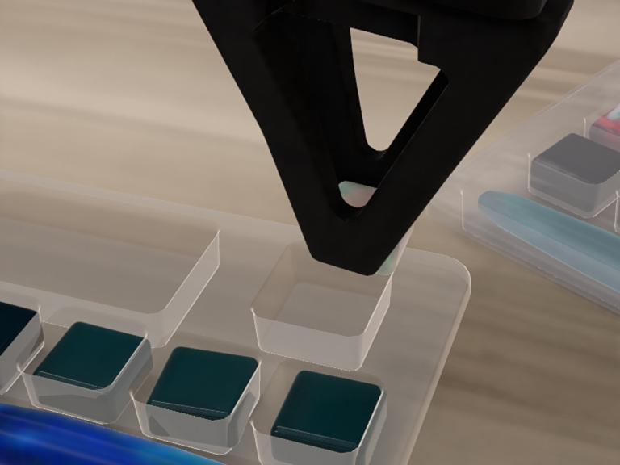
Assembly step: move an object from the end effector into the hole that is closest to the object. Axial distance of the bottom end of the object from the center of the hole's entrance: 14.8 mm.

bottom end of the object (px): (362, 245)
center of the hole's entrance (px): (324, 286)
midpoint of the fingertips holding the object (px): (353, 239)
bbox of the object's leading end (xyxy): [308, 212, 413, 281]
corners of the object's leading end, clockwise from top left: (336, 212), (413, 232), (391, 281), (308, 259)
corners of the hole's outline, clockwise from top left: (292, 239), (398, 260), (360, 338), (246, 313)
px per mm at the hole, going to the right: 4.3
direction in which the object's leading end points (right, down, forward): [-0.10, 0.82, 0.57]
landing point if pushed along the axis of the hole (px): (362, 296)
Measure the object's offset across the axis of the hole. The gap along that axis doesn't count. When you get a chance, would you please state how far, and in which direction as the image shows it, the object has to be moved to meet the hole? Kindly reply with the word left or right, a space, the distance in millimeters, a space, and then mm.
left 9 mm
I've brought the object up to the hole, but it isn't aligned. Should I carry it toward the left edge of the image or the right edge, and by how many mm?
The left edge, 9 mm
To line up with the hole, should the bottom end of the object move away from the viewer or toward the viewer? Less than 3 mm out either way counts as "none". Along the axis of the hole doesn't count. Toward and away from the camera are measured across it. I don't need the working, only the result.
away
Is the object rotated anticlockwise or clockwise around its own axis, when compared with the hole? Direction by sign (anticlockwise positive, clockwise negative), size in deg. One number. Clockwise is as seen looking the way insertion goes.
2
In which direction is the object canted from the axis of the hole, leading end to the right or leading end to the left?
left
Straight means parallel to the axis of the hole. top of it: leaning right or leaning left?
right
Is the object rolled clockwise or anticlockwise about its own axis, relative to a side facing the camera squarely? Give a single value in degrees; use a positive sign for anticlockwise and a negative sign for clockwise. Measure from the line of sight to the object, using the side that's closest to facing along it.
-11
